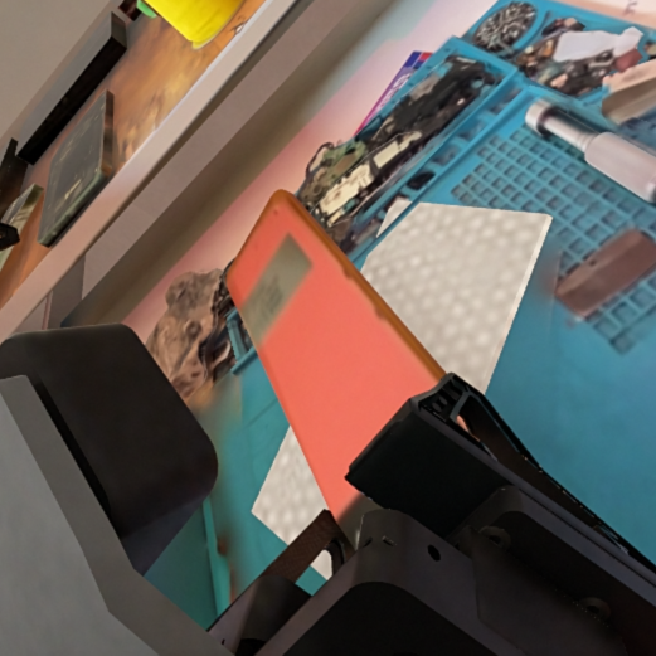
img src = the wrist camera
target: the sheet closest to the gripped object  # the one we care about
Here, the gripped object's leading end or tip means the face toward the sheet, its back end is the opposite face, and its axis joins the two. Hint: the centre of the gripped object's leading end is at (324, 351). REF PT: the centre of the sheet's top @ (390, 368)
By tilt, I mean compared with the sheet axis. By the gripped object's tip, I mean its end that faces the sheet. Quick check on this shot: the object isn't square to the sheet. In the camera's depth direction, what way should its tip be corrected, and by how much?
Toward the camera, 5°
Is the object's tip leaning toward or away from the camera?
It's leaning away from the camera.
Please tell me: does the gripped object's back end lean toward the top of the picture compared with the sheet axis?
No
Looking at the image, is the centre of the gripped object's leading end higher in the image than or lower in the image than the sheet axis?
Lower
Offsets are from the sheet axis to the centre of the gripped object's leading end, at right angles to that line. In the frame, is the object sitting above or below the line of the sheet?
Below
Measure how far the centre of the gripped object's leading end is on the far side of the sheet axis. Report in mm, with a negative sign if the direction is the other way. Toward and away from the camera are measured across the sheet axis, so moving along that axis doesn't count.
+3.6
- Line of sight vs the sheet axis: 40°
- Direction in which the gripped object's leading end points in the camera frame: [0.69, 0.21, 0.69]
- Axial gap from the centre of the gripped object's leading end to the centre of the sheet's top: 38.5 mm
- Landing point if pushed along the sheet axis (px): (376, 380)
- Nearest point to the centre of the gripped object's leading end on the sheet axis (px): (339, 337)
